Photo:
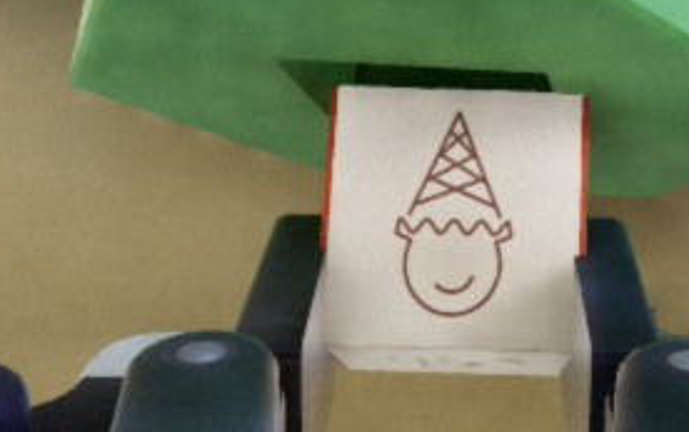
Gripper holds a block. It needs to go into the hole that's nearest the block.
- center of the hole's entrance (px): x=436, y=107
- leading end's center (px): x=464, y=122
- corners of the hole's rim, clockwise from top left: x=271, y=58, x=546, y=73, x=577, y=150, x=347, y=136
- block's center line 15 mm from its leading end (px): x=458, y=249
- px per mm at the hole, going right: 8.6
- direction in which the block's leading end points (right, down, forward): [0.03, -0.96, 0.28]
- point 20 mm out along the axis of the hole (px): x=415, y=277
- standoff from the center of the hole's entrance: 1.4 mm
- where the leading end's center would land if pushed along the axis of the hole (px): x=465, y=111
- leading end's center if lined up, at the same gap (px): x=435, y=119
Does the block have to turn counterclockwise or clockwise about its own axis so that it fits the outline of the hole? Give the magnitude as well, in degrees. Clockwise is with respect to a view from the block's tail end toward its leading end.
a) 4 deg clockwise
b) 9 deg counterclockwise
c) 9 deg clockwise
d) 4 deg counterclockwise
b
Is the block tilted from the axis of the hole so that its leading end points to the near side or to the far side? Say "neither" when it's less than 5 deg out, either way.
neither
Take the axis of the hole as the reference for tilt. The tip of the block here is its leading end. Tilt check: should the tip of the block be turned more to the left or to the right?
right
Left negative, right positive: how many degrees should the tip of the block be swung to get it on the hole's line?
4°
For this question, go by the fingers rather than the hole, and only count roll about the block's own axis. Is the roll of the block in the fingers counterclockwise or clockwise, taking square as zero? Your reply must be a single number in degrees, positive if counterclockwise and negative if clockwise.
2
